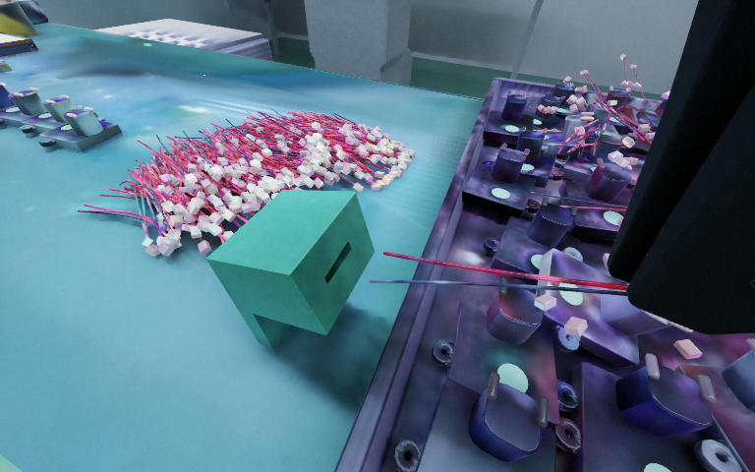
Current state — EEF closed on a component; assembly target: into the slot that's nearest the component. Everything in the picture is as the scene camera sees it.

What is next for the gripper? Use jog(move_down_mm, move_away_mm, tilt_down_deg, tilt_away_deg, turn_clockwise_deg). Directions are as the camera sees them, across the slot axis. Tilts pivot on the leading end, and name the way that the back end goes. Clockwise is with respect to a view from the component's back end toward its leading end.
jog(0.4, -6.9, 2, 2, 0)
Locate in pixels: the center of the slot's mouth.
[338, 261]
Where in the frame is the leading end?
[377, 266]
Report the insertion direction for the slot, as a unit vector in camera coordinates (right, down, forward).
[-0.89, -0.09, 0.44]
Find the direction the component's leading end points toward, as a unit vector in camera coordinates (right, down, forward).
[-0.88, -0.04, 0.47]
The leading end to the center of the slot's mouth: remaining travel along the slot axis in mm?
9.1 mm
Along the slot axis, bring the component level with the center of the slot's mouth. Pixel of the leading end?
[350, 262]
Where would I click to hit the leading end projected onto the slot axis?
[366, 265]
